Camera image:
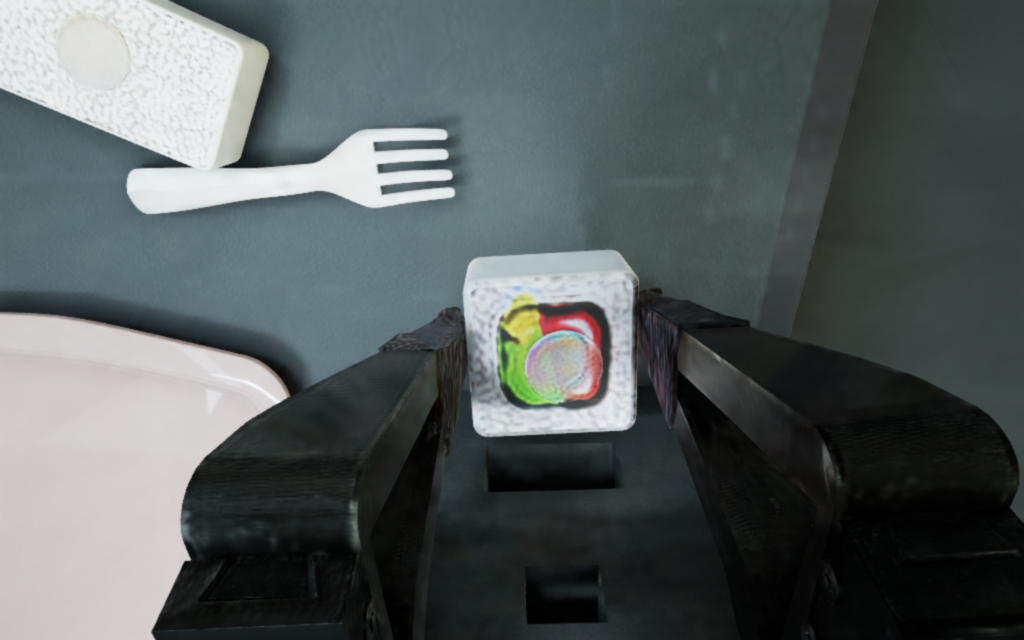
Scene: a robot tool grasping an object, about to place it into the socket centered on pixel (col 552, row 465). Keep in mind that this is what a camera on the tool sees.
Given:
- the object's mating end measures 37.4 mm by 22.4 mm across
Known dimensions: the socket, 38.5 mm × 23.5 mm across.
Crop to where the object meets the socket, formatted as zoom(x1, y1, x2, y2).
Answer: zoom(310, 110, 840, 640)
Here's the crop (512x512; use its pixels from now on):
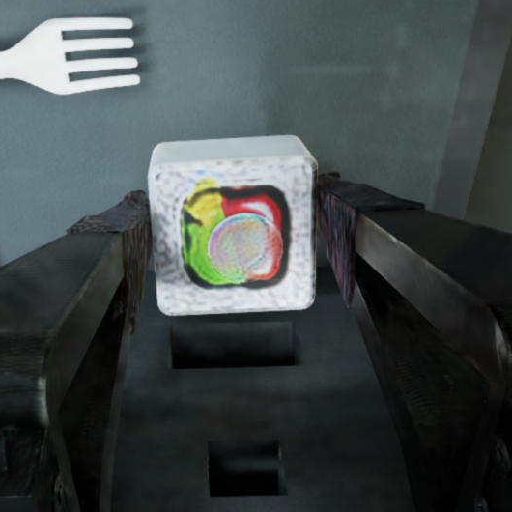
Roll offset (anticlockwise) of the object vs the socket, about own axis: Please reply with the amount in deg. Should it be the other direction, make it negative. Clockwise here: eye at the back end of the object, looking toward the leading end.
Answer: 1
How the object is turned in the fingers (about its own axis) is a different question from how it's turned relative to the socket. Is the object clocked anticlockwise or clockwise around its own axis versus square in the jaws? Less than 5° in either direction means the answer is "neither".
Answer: neither
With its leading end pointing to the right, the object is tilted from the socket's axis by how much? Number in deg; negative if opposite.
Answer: 1
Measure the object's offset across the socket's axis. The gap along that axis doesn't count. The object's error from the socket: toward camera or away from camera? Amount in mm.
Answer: Toward camera, 18 mm.
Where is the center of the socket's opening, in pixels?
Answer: [234, 343]
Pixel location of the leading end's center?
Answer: [234, 295]
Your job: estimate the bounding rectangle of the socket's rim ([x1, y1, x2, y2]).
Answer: [166, 320, 306, 369]
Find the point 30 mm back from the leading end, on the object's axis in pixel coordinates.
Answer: [231, 180]
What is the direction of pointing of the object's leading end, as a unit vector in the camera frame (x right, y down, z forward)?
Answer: [0.04, 0.95, 0.31]
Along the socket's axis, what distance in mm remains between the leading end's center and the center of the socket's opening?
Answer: 26 mm
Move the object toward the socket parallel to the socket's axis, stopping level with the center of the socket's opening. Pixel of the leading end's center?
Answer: [235, 382]
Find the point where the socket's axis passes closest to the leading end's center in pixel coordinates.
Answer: [233, 263]
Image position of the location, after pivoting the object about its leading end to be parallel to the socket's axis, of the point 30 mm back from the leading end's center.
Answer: [232, 182]
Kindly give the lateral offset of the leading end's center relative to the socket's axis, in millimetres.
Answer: 18 mm
